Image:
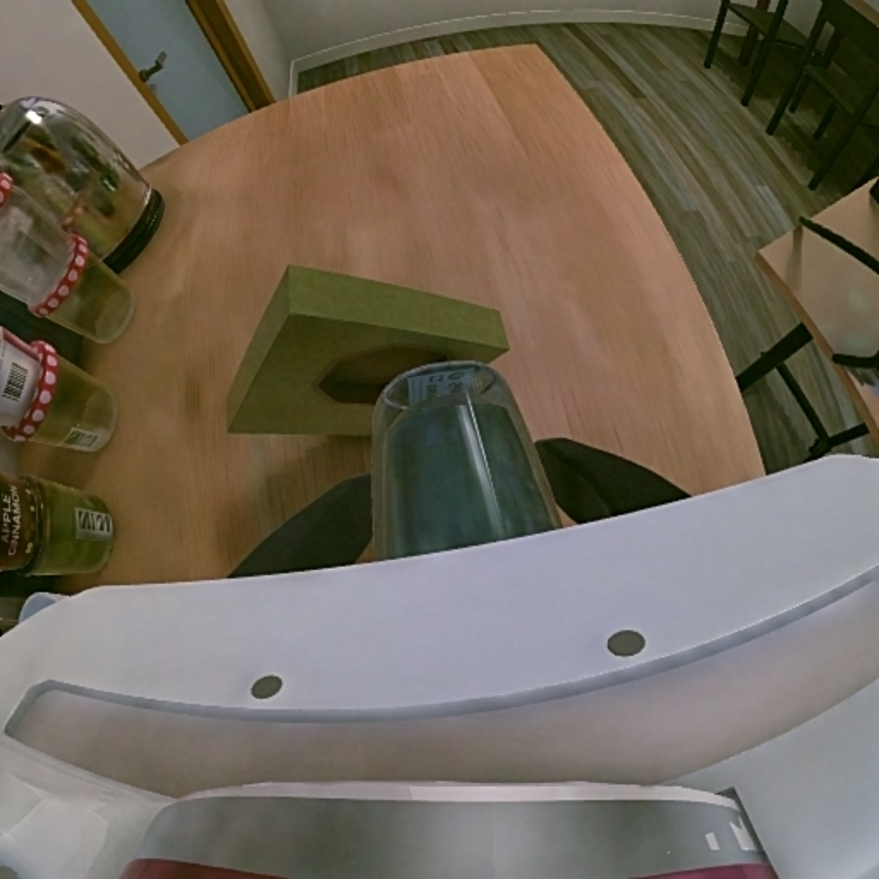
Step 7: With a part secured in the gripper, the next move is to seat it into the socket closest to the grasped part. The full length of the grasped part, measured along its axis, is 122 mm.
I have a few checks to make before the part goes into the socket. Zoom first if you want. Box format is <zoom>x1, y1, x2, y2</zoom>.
<zoom>130, 180, 600, 650</zoom>
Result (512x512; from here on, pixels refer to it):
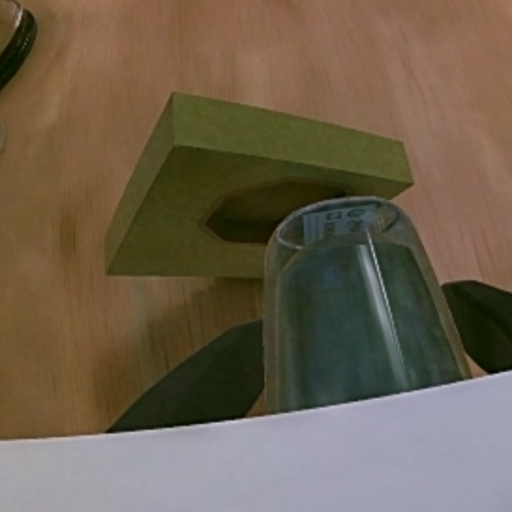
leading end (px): [336, 223]
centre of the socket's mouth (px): [279, 216]
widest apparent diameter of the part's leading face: 129 px
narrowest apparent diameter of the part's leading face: 47 px
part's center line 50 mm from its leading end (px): [363, 356]
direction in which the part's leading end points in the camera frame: [-0.19, -0.95, 0.25]
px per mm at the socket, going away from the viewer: 1.0
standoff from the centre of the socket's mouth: 12.0 mm
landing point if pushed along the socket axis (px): [331, 194]
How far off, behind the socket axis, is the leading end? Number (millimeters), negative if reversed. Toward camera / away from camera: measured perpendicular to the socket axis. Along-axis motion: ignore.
-12.1
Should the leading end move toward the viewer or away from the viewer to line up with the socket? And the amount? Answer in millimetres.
away, 12.1 mm
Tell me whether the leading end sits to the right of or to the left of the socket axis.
right
